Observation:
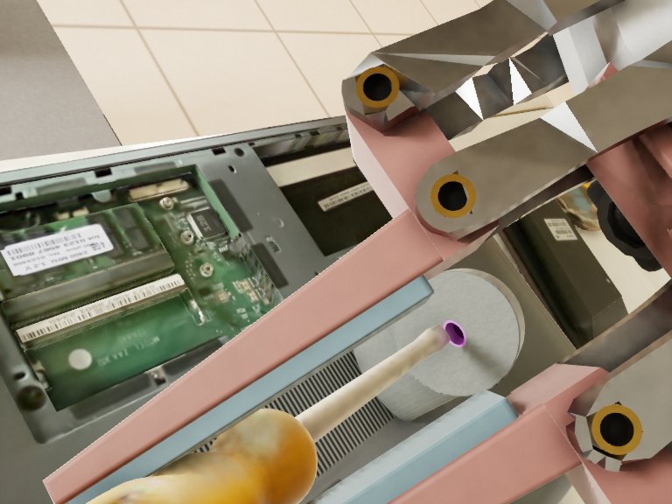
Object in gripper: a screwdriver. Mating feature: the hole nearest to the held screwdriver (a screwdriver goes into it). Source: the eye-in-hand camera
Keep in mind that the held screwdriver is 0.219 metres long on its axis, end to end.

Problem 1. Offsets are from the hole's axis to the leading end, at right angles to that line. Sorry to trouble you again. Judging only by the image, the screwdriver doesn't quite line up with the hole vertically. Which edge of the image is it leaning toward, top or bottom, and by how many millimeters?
Top, 0.9 mm

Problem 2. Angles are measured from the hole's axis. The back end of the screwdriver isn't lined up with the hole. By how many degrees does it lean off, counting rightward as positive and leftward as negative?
-2.7°

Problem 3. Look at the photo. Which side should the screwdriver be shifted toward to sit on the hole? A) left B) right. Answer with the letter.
B

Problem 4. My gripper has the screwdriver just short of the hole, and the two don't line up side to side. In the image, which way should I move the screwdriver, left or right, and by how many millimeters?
Right, 3.3 mm

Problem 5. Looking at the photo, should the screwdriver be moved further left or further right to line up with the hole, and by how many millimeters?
Further right, 3.3 mm

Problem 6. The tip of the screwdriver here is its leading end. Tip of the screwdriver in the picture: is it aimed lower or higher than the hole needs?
higher

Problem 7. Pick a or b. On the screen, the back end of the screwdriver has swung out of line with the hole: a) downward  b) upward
a

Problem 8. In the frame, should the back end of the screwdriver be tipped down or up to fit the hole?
up
